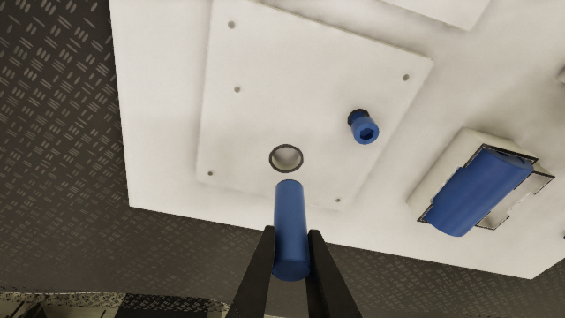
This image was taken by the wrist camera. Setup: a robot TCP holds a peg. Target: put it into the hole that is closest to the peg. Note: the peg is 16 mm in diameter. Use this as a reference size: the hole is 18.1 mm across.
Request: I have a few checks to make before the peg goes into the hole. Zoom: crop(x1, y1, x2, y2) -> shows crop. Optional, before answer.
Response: crop(190, 120, 380, 310)
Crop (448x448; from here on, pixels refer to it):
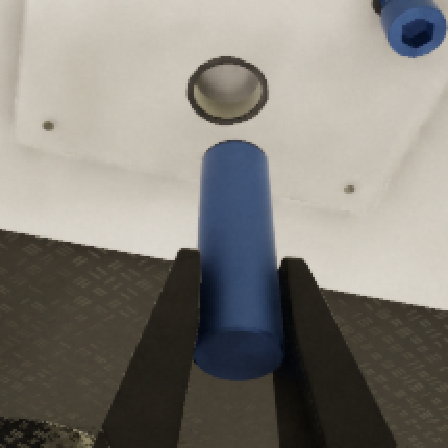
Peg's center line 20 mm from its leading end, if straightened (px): (236, 228)
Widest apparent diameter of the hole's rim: 68 px
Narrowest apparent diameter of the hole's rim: 56 px
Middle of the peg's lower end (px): (234, 164)
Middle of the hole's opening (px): (227, 92)

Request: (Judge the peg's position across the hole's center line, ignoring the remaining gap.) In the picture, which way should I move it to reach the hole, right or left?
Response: left

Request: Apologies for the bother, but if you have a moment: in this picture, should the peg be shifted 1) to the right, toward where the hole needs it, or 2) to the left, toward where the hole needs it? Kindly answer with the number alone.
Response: 2
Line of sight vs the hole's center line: 35°

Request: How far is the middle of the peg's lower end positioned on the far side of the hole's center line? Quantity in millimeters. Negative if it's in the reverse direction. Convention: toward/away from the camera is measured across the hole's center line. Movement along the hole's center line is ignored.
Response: 3.7

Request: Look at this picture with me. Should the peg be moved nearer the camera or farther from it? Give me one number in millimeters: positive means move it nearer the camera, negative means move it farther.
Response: +3.7 mm

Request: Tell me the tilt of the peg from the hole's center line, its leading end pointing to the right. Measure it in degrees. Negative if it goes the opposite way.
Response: 0
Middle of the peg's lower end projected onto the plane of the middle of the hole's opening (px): (232, 103)
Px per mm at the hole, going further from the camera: 3.1
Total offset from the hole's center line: 4.0 mm
